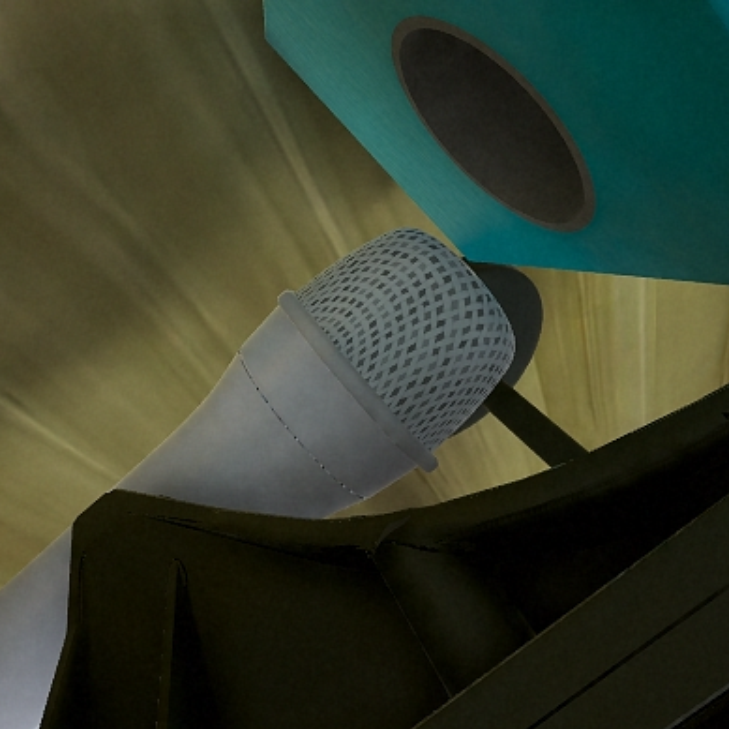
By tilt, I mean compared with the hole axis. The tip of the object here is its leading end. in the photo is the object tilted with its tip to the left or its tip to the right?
right
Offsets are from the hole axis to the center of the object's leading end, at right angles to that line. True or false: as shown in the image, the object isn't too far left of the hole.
True
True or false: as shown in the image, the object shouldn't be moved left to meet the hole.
False
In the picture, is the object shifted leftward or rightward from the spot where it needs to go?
It's shifted rightward.
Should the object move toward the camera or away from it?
toward
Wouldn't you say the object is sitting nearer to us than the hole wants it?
No
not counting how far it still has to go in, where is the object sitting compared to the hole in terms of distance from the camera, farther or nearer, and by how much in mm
farther, 9.1 mm
